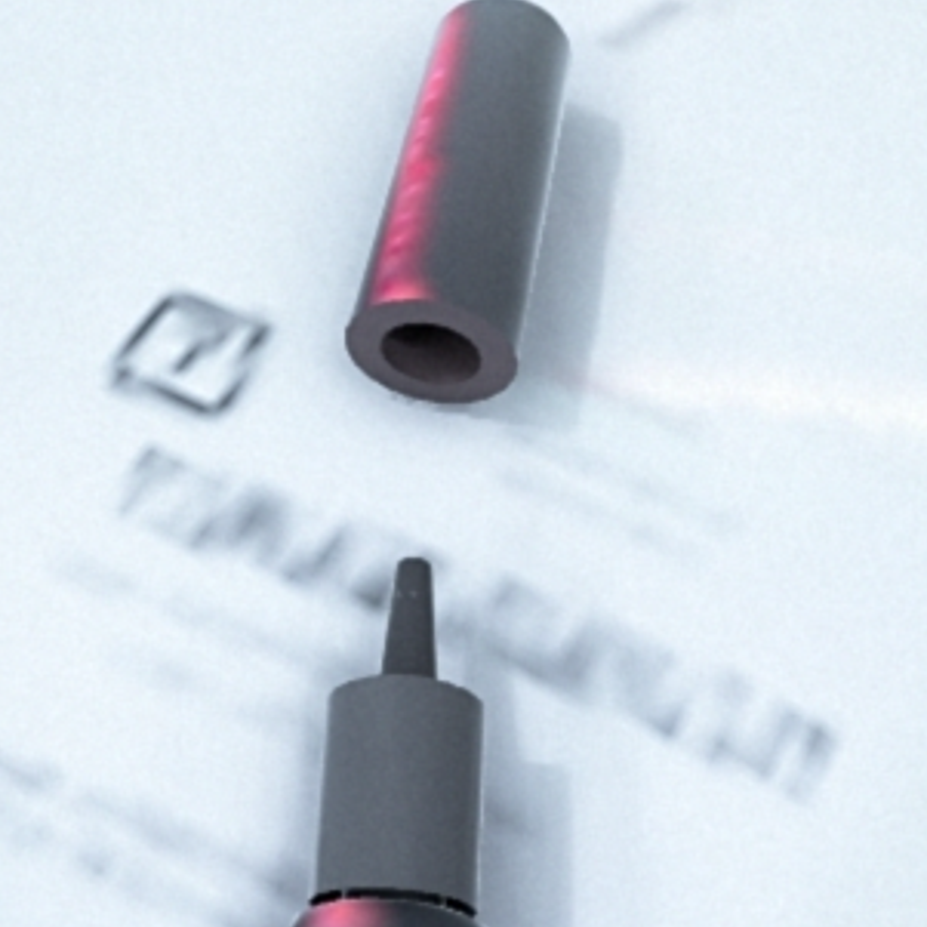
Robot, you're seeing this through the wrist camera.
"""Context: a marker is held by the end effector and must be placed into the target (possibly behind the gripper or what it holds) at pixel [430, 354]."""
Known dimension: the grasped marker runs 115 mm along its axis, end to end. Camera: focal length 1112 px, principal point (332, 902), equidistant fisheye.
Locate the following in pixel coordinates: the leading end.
(414, 563)

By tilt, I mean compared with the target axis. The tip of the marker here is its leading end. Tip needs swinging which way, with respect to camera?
Toward the camera.

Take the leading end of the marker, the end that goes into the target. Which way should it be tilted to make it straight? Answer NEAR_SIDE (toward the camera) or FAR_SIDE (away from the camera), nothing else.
NEAR_SIDE

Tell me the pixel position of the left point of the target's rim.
(379, 343)

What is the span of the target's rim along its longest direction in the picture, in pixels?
103 px

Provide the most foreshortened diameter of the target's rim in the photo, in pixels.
59 px

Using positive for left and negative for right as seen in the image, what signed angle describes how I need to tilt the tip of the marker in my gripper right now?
-8°

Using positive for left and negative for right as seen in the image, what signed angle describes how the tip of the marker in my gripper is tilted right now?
8°

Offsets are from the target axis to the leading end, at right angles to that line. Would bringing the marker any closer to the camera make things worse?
Yes

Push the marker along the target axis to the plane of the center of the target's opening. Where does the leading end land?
(462, 343)

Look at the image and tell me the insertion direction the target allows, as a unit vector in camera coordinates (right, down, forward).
[0.21, -0.97, 0.13]

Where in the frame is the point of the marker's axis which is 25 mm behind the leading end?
(395, 875)
